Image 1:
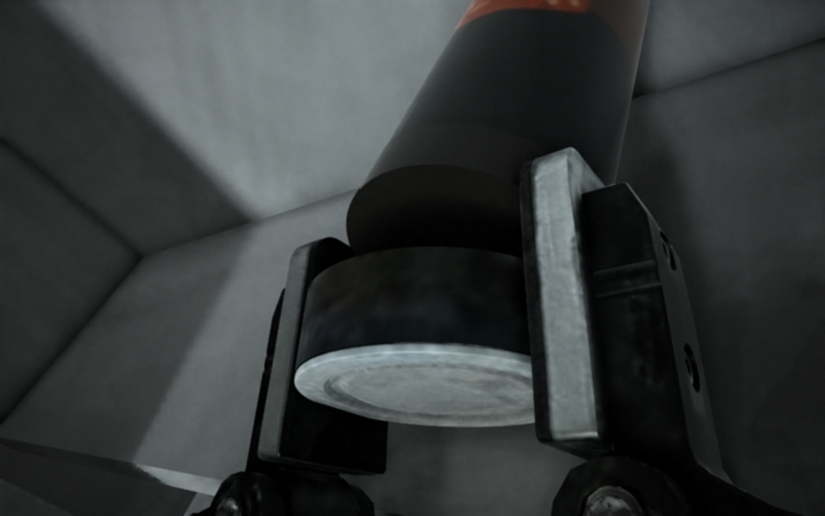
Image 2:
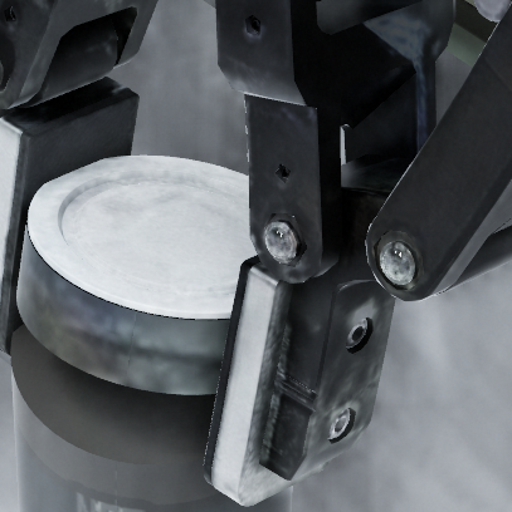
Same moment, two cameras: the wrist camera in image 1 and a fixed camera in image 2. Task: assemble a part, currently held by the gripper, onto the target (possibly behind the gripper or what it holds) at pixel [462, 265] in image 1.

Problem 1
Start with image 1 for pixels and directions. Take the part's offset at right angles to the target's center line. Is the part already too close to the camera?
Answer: No

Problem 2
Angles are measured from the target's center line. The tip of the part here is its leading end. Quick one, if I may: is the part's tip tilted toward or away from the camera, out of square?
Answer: Toward

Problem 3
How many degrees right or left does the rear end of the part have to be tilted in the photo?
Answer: 18° left.
